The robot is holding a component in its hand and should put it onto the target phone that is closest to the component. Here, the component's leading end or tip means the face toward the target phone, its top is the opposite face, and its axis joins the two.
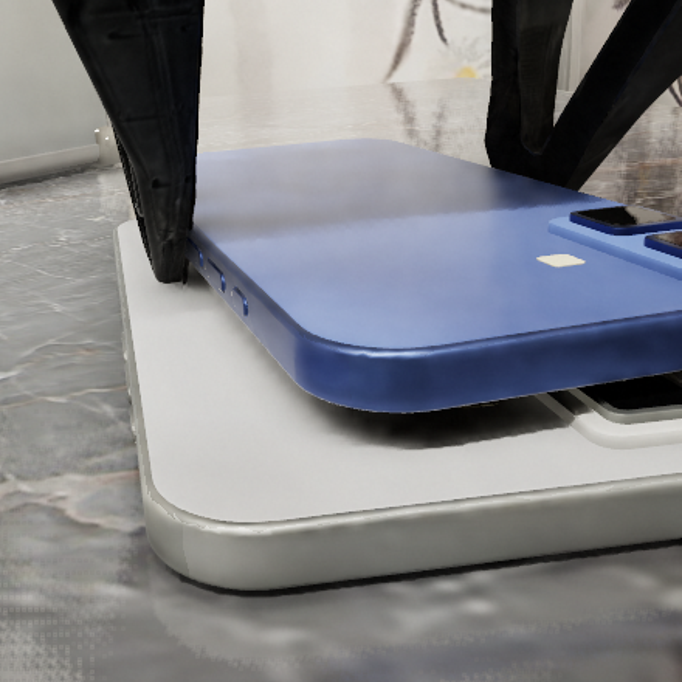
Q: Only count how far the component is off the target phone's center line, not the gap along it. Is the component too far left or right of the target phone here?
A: right

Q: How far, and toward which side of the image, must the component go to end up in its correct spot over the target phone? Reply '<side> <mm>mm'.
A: left 8.4mm

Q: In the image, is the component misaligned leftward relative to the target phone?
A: No

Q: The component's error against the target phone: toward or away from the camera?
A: Away

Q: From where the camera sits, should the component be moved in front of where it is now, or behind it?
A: in front

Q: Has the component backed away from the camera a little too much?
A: Yes
